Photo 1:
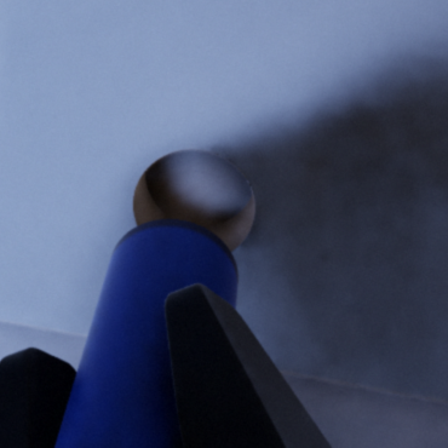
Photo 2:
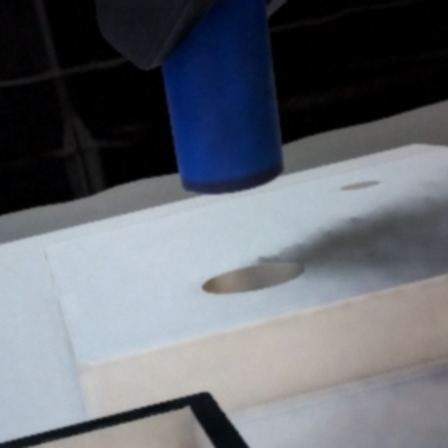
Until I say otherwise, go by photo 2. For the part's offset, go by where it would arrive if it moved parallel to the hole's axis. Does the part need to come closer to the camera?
No.

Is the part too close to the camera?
Yes.

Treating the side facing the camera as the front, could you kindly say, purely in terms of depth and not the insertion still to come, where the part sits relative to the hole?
In front of it

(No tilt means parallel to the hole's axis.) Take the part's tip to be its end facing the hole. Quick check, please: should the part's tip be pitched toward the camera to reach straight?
Yes

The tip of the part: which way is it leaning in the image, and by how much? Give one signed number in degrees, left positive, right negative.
2°

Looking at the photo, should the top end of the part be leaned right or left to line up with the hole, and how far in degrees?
Left, 2°
